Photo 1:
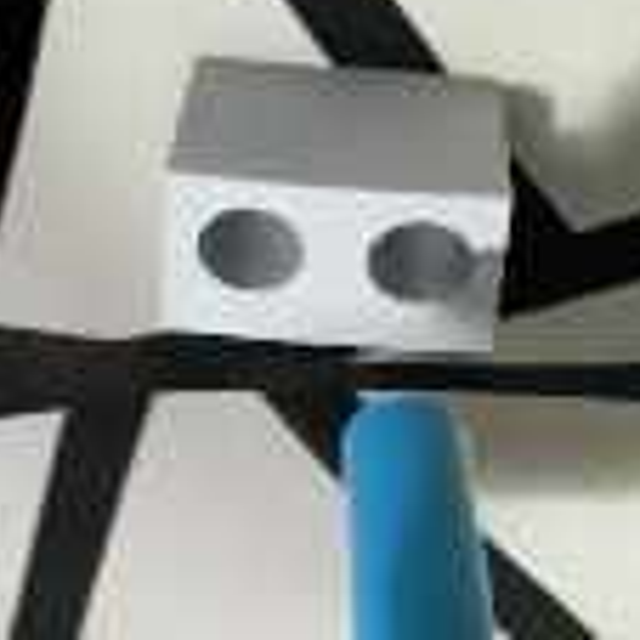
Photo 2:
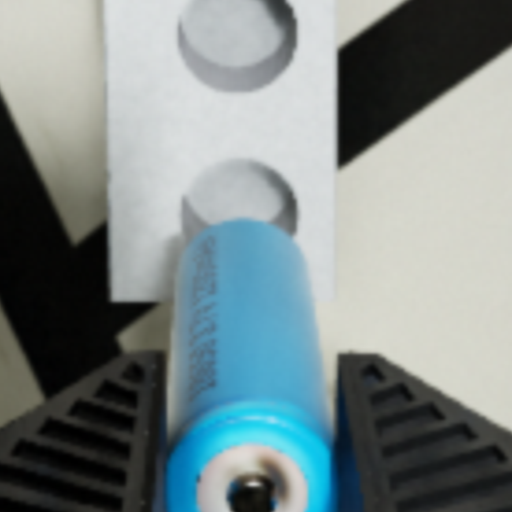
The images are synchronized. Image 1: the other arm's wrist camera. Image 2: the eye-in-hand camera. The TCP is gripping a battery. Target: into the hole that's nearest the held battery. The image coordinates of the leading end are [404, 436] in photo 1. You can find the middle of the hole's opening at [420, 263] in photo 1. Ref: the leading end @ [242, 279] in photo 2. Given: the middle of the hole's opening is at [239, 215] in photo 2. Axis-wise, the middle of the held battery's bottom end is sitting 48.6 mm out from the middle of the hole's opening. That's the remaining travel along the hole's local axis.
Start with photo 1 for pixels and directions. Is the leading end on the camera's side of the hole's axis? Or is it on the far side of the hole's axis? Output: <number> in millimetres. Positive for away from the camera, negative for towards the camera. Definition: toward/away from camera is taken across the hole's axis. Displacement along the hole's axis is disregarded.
-0.1

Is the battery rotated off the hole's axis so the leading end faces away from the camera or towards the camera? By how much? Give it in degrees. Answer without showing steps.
0°
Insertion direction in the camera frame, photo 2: [0.09, -0.21, 0.97]
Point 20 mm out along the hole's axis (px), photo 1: [421, 329]
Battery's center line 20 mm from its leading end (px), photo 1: [412, 524]

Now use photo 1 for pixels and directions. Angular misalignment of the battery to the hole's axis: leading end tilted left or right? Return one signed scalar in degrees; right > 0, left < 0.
-3
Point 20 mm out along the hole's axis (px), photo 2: [240, 246]
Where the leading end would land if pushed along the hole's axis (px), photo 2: [238, 199]
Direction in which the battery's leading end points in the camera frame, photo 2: [0.09, -0.27, 0.96]
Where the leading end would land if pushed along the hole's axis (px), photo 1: [404, 262]

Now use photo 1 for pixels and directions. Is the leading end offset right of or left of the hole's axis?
Left

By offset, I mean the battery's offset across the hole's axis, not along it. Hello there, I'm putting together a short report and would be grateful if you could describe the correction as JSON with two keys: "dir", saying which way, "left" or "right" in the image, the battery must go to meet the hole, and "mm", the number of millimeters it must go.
{"dir": "right", "mm": 2.8}
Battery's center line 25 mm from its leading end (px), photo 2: [245, 346]
